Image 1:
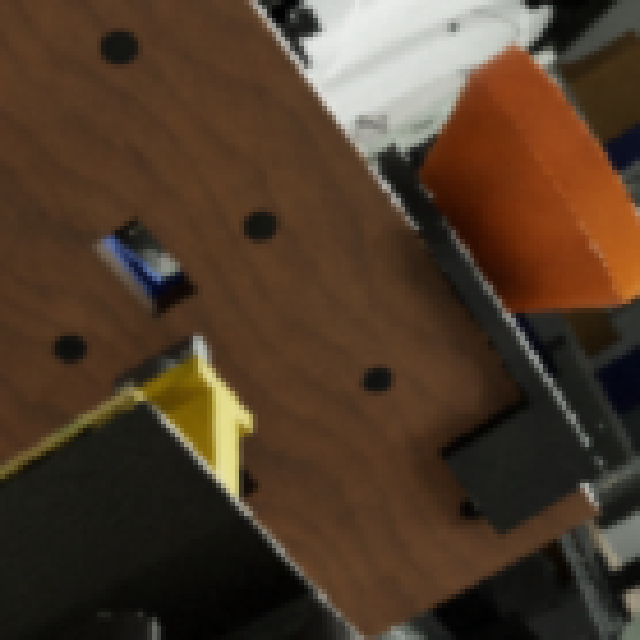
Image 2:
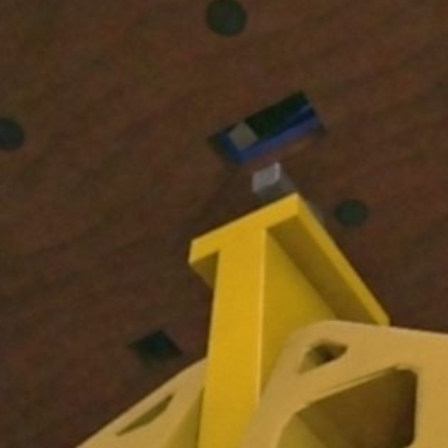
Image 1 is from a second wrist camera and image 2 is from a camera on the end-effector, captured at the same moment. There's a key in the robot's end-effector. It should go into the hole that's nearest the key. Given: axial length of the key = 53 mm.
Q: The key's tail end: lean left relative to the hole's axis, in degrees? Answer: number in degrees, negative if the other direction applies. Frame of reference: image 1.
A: 5
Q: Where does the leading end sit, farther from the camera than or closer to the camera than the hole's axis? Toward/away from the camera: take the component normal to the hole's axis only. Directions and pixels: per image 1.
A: farther
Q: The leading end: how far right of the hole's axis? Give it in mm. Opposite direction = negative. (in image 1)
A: 0
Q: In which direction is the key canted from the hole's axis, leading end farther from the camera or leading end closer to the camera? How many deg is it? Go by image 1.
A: 1 degree closer
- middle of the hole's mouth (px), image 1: (146, 268)
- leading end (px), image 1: (159, 363)
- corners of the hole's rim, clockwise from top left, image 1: (93, 246), (136, 218), (197, 290), (155, 317)
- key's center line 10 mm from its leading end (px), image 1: (158, 402)
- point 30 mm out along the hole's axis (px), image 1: (158, 369)
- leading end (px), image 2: (295, 208)
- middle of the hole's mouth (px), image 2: (267, 137)
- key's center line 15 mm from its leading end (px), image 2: (296, 282)
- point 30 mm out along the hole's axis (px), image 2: (259, 244)
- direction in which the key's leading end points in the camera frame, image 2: [-0.12, -0.60, 0.79]
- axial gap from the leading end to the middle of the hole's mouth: 22 mm
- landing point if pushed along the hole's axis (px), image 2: (296, 135)
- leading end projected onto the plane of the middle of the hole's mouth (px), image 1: (151, 291)
